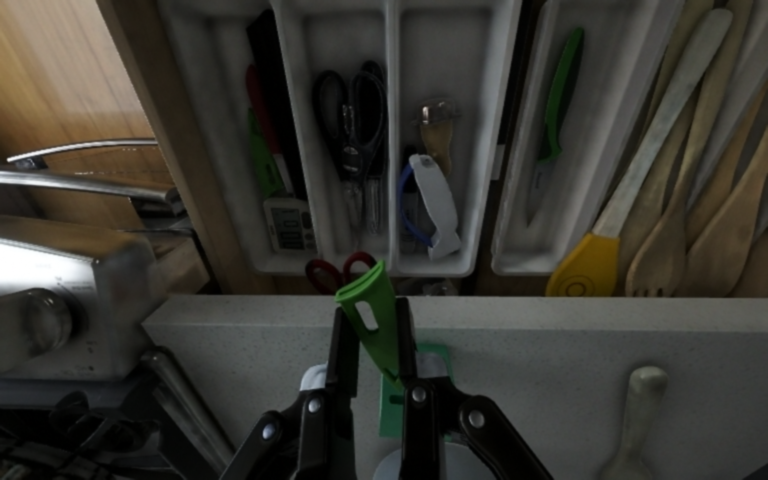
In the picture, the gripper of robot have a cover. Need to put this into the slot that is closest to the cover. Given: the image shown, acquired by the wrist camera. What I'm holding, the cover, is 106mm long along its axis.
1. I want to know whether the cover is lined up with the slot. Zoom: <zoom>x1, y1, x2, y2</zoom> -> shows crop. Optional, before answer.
<zoom>350, 320, 470, 440</zoom>
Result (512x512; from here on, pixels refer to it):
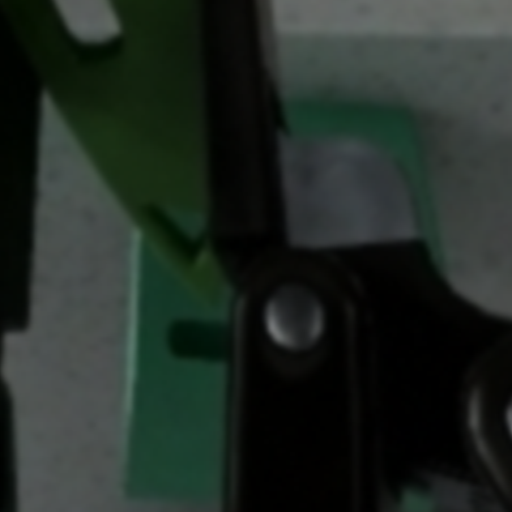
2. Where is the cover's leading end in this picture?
(212, 296)
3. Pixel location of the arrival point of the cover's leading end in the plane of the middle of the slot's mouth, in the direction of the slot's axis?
(203, 361)
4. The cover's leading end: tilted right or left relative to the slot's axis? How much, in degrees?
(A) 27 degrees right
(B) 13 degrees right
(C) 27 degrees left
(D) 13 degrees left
B
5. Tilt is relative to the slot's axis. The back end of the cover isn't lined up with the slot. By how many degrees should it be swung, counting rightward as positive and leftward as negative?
+13°
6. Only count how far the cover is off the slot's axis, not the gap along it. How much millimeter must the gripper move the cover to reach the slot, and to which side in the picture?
1 mm to the right
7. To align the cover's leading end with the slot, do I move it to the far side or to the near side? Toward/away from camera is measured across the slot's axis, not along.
far side
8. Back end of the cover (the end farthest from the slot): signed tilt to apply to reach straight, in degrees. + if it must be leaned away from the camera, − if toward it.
6°
